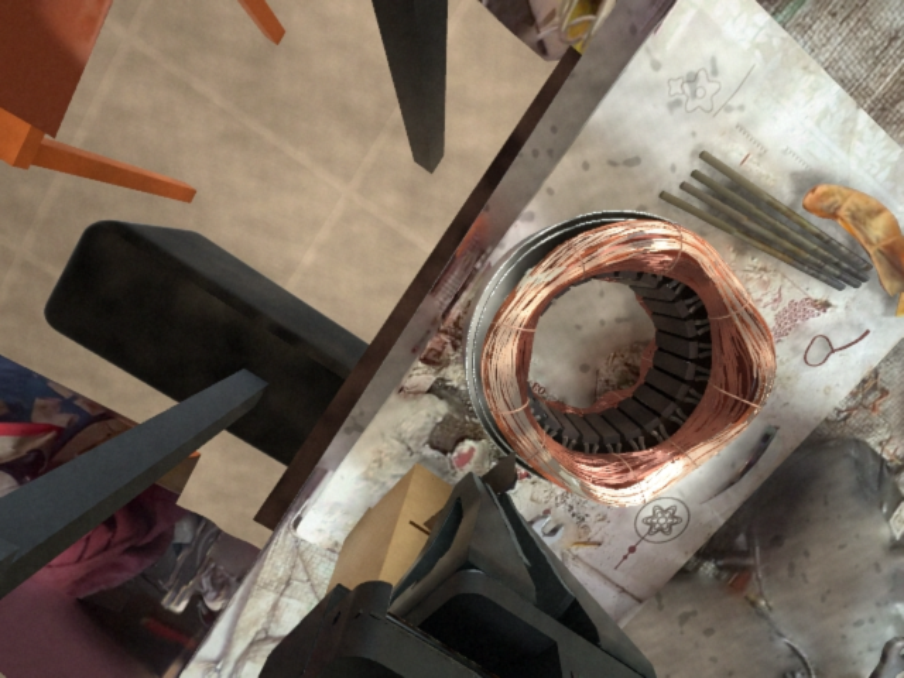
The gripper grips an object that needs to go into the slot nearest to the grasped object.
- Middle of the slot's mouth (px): x=420, y=528
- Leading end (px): x=432, y=531
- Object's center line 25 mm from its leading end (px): x=464, y=504
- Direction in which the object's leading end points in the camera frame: [-0.58, 0.69, 0.42]
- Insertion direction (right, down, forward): [-0.59, 0.69, 0.41]
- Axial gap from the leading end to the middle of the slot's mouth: 5.7 mm
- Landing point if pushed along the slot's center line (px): x=426, y=537
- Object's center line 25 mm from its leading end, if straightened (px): x=464, y=504
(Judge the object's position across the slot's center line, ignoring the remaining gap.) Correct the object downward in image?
No
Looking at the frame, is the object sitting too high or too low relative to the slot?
Too low
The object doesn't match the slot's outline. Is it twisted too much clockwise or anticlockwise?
clockwise
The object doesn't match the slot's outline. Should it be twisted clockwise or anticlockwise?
anticlockwise
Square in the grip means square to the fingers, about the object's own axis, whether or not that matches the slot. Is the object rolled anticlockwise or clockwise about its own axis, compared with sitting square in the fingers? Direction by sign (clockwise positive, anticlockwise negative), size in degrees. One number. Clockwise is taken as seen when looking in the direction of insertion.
9.6
